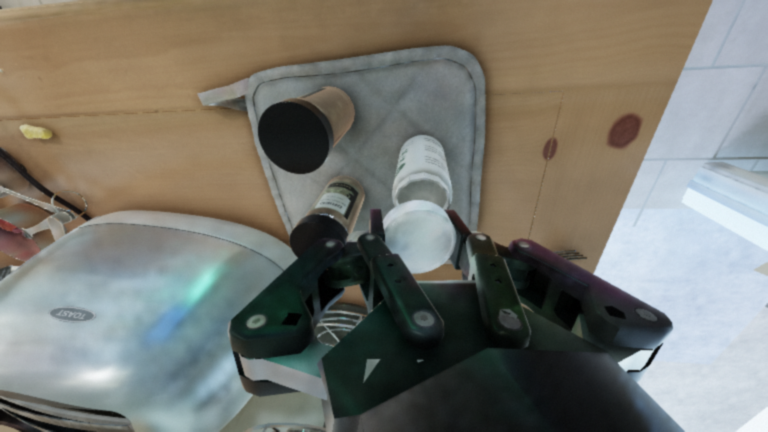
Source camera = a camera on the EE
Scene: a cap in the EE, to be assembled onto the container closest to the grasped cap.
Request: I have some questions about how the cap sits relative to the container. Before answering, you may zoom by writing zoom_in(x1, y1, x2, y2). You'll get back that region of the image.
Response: zoom_in(340, 130, 490, 280)
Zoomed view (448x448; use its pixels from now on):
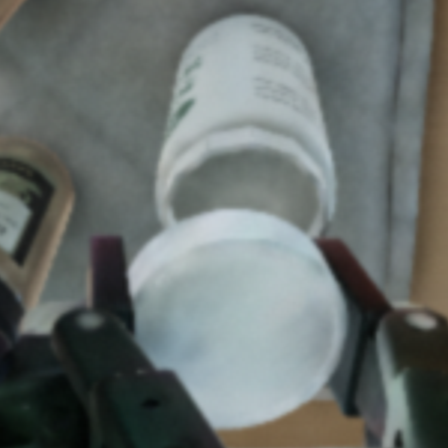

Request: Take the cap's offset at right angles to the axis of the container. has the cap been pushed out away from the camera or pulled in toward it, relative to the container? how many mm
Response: pushed out away from the camera, 6 mm

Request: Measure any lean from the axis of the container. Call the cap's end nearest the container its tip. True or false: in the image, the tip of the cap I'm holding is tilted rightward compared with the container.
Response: False

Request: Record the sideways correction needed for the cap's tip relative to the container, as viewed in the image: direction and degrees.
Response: Right, 9°

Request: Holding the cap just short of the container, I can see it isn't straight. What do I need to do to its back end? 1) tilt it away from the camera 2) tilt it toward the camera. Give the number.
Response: 1

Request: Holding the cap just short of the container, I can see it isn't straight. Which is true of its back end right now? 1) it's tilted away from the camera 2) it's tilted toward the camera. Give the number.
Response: 2
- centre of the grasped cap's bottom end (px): (225, 305)
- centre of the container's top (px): (244, 220)
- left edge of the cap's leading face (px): (118, 315)
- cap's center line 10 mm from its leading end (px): (234, 334)
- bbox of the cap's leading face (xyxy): [118, 208, 332, 391]
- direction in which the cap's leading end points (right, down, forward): [-0.05, -0.47, 0.88]
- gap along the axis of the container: 23 mm
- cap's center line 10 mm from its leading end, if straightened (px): (225, 337)
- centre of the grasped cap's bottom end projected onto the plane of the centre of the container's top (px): (226, 246)
